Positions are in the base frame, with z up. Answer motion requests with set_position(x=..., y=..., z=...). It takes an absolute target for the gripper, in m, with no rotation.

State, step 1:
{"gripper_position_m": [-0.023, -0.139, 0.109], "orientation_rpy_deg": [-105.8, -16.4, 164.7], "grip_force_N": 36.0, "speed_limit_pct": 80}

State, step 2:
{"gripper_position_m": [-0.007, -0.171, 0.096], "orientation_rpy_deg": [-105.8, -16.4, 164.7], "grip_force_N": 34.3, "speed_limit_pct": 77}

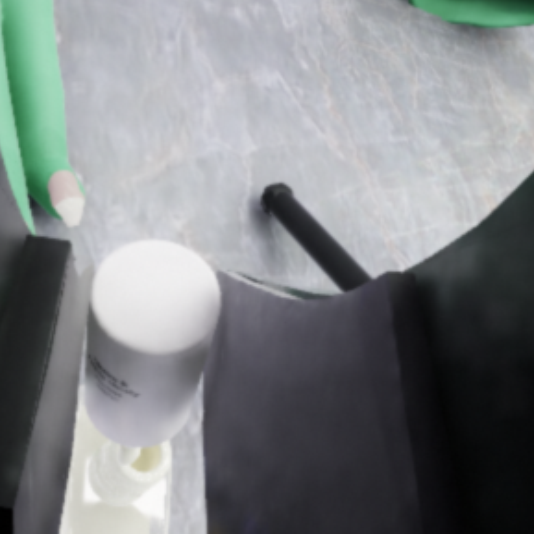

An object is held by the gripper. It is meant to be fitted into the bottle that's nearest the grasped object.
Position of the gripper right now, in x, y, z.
[-0.007, -0.171, 0.096]

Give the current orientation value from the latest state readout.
[-105.8, -16.4, 164.7]
